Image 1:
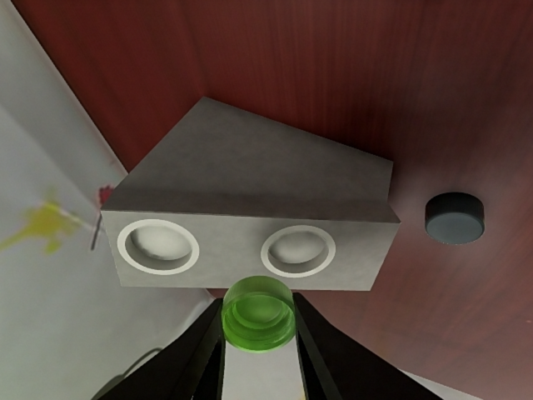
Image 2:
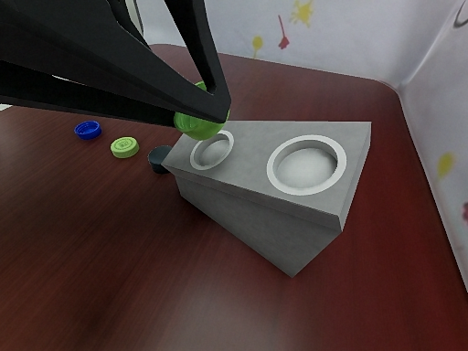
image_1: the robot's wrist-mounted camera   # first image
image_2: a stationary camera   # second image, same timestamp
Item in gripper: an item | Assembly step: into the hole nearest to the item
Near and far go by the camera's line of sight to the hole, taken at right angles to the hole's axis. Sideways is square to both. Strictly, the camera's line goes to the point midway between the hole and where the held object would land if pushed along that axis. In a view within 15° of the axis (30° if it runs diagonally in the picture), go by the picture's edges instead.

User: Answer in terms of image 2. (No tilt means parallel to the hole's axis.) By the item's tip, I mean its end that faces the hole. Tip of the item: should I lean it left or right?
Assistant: Left.
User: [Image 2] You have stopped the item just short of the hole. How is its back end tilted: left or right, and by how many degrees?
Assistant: Left, 12°
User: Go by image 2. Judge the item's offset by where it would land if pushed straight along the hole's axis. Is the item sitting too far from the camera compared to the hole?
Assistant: No
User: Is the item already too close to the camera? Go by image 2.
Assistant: Yes
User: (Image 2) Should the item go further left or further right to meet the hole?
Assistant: left
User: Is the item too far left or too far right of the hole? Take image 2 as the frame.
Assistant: right
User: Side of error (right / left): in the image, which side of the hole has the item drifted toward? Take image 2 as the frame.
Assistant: Right
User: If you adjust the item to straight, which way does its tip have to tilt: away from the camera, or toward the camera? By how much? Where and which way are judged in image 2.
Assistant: Toward the camera, 9 degrees
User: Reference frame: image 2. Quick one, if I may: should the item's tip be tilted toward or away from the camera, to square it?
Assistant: Toward
